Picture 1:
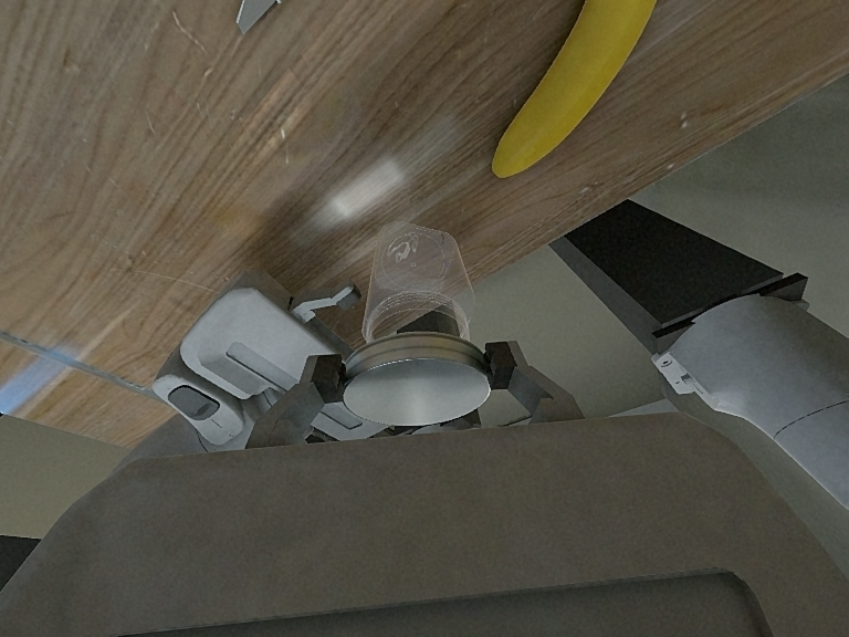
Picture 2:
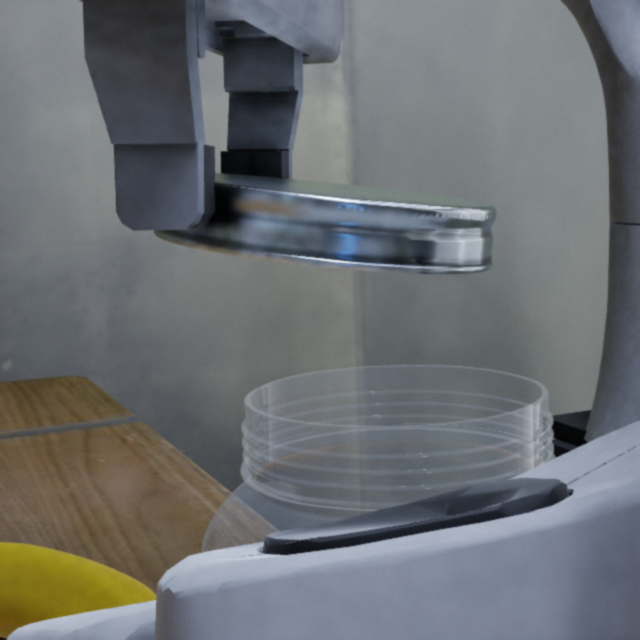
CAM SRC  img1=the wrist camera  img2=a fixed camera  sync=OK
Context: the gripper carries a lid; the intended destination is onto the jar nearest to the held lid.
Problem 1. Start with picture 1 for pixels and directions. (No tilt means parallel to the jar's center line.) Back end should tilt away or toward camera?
toward
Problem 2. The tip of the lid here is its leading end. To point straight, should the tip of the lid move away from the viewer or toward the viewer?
away
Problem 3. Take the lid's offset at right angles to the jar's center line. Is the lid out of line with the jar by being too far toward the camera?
Yes
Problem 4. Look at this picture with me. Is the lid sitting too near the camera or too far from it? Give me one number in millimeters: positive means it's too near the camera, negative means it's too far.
+16.5 mm
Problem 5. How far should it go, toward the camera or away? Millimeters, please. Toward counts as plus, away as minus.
-16.5 mm
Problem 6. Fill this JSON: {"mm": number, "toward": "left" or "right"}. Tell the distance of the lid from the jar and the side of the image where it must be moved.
{"mm": 2.9, "toward": "right"}
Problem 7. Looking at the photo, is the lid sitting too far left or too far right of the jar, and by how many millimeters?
Too far left, 2.9 mm
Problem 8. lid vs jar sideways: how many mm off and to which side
2.9 mm, left
